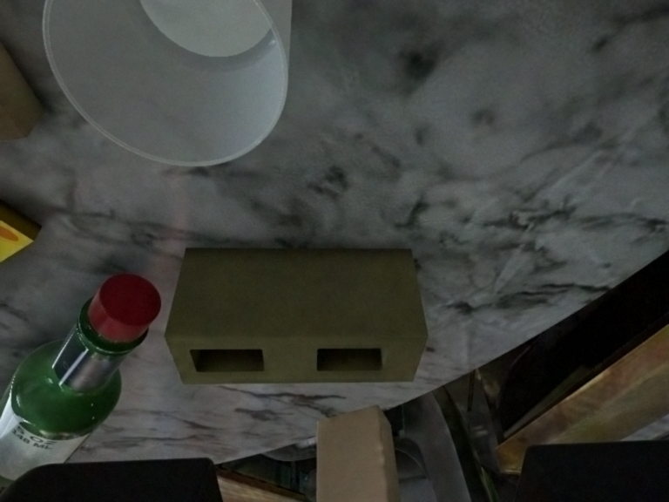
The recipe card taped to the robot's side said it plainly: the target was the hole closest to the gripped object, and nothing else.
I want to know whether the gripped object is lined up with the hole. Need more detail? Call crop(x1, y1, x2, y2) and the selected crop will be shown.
crop(240, 282, 460, 502)
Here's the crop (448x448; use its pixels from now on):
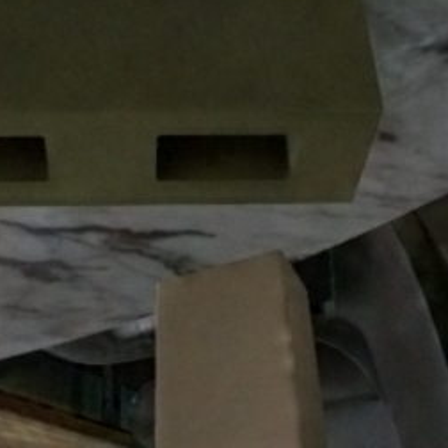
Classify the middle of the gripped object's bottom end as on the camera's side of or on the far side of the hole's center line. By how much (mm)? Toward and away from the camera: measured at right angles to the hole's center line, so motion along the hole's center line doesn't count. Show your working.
Leading end at [232, 285], hole at [226, 158]
Gap along the axis ≈ 18.3 mm
Pushed straight in, it lands at [226, 196]
Its miss has a component of 37.7 px away from the camera
Scale that way ≈ 2.56 px/mm
Offset = 37.7 / 2.56 = 14.7 mm
So: 14.7 mm to the far side
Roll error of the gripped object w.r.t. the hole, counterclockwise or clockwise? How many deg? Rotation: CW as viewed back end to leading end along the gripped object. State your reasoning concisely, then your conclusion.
Across its leading end, its midline runs from [171, 301] to [294, 268]
Matched to the hole, that would run from [165, 285] to [298, 285]
So it's rolled about 25° counterclockwise
So: 25 deg counterclockwise
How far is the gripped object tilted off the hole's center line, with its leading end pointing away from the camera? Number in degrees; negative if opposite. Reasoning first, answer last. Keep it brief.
Leading end at [232, 285]
20 mm back along its center line: [238, 389]
If it were straight, that would be at [239, 397]
The difference has a component of 6.5 px towards the camera
At about 1.95 px/mm, that's 6.5 / 1.95 = 3.3 mm
Its back end leans asin(3.3 / 20) = 9° that way, so its leading end points away from the camera
So: 9
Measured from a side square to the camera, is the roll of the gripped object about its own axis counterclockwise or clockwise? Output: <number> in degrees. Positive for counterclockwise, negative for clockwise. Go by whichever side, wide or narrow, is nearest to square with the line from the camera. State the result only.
20
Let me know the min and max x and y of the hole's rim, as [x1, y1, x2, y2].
[155, 134, 302, 180]
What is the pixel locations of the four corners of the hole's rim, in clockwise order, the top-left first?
[157, 135], [302, 134], [291, 179], [155, 180]
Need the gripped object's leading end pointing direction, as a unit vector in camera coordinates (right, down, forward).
[-0.02, -0.61, 0.80]
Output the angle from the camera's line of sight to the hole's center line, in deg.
60
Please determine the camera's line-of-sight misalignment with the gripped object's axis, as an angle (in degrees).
57
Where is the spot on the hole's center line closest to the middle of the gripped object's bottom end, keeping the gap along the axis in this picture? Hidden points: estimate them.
[232, 250]
